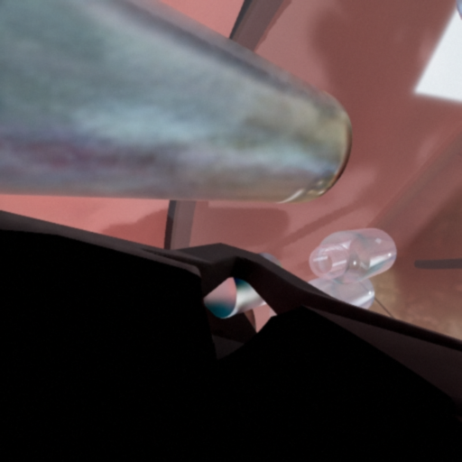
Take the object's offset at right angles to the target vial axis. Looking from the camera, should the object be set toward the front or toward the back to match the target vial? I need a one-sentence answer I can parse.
It should be set toward the front.
